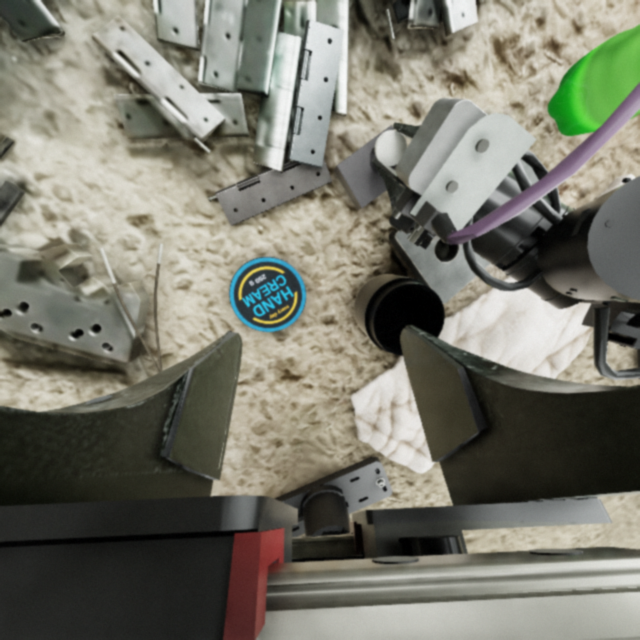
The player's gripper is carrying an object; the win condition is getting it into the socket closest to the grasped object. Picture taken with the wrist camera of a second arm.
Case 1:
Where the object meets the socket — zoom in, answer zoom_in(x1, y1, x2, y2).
zoom_in(330, 100, 430, 200)
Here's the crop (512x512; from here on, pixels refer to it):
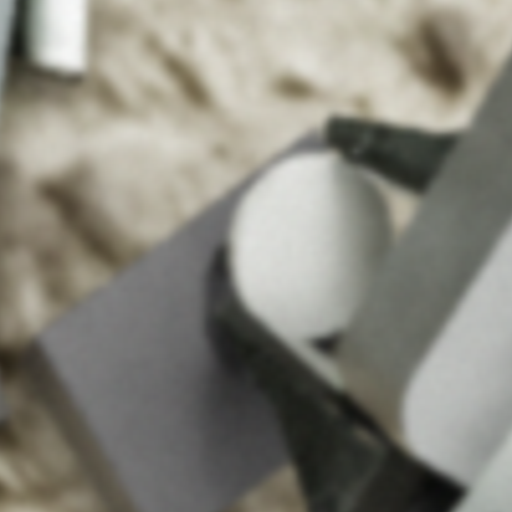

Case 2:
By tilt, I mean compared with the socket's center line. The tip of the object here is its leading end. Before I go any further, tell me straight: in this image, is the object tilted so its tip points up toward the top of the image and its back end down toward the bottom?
Yes

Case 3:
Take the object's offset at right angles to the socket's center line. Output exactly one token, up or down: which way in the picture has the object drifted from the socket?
up

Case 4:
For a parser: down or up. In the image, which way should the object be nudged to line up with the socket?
down

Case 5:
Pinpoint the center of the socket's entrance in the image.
[278, 304]

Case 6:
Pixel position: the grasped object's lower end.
[303, 244]

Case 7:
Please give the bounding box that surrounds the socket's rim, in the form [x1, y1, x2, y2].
[202, 216, 353, 390]

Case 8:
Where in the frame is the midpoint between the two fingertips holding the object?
[268, 221]

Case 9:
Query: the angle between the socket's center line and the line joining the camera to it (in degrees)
24°

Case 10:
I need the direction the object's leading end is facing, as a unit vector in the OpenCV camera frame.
[0.06, -0.59, 0.80]

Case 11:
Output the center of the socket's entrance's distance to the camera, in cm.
35.2 cm

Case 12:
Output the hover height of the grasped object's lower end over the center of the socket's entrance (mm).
12.4 mm

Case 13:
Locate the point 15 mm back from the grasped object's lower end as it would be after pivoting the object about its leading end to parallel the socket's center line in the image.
[332, 217]

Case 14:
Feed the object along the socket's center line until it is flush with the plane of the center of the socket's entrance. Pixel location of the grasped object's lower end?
[282, 265]
